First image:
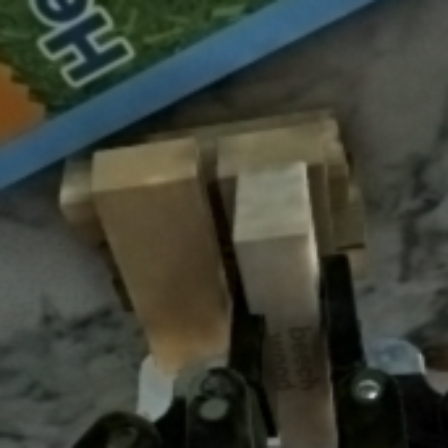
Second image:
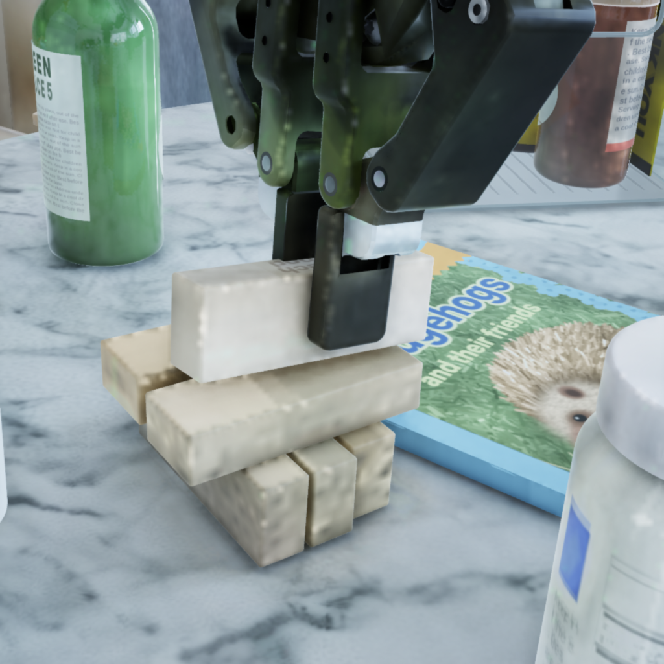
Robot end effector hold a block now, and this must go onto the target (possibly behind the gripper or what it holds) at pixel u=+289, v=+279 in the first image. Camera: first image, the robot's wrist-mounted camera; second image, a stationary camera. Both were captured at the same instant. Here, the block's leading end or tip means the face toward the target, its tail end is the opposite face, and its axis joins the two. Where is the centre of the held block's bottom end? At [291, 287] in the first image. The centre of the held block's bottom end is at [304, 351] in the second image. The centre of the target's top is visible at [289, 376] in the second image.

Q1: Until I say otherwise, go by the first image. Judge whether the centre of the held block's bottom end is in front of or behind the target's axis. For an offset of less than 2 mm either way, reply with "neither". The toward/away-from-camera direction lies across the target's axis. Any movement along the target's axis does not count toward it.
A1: In front
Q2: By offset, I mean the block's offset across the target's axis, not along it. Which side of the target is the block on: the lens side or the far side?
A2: the lens side
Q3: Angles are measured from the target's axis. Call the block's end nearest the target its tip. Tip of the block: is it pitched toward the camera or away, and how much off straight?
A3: Away, 6°
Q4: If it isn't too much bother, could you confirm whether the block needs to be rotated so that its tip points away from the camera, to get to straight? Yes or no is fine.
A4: No
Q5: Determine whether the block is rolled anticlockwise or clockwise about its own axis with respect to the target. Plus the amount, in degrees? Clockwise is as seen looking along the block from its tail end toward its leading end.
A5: Anticlockwise, 1 degree
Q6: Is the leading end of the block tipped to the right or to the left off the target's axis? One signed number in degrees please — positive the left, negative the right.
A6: -5
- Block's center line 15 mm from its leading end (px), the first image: [291, 329]
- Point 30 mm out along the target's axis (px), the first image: [302, 370]
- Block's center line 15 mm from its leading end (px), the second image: [308, 299]
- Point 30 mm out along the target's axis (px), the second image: [292, 276]
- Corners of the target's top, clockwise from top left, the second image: [141, 391], [371, 325], [426, 361], [189, 438]
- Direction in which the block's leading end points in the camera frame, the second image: [-0.08, 0.94, 0.34]
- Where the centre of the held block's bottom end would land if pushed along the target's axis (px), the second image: [303, 372]
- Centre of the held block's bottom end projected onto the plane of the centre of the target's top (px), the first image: [289, 268]
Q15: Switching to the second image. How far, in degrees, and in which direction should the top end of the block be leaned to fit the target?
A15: 2° to the left
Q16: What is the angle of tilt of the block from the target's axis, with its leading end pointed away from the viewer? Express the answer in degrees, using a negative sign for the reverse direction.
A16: -8
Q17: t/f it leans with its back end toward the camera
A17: false
